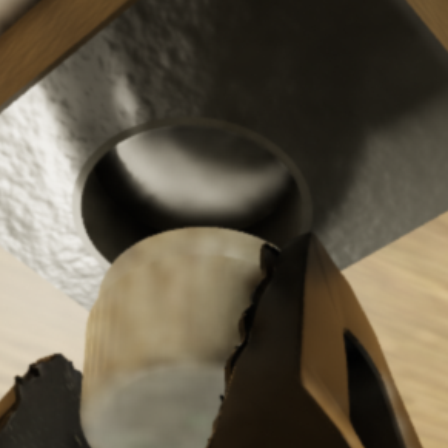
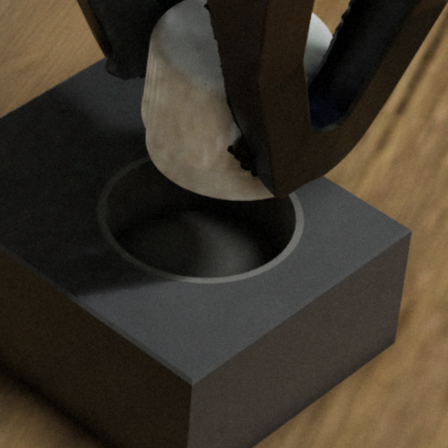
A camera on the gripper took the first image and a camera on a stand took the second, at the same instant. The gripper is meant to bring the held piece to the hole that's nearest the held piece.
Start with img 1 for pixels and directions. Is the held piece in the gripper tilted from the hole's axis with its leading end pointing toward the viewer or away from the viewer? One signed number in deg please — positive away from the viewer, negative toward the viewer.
0.0

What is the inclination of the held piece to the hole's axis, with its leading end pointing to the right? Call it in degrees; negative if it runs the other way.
-0.6

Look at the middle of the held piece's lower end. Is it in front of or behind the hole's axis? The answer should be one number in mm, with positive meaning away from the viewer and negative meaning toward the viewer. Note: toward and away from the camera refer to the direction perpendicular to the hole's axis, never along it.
5

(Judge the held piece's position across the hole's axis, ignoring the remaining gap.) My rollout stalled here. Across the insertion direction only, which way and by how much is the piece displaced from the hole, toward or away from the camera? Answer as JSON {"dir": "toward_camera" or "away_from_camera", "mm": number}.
{"dir": "away_from_camera", "mm": 5}

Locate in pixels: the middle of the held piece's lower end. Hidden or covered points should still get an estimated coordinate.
(205, 304)

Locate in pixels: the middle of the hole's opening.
(191, 215)

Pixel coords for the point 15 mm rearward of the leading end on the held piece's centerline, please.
(201, 392)

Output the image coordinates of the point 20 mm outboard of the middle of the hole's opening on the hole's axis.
(184, 319)

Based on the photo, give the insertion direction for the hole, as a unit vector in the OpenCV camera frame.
[0.03, -0.68, 0.73]

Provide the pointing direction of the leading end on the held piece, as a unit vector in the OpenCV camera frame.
[0.03, -0.68, 0.73]

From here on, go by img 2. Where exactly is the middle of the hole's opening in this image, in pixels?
(200, 213)

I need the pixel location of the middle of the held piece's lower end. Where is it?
(234, 145)

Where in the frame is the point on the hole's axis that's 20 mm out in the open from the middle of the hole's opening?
(207, 118)

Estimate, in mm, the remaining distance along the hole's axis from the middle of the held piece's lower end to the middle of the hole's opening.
12 mm

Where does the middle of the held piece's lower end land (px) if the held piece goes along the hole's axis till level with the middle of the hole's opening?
(229, 204)

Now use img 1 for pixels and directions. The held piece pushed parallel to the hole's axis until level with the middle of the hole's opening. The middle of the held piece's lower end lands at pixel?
(208, 242)

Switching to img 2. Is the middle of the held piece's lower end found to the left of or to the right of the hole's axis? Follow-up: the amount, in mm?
5 mm right

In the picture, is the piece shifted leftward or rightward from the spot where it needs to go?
It's shifted rightward.

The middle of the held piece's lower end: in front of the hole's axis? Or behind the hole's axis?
behind

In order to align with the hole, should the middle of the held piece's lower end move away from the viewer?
no
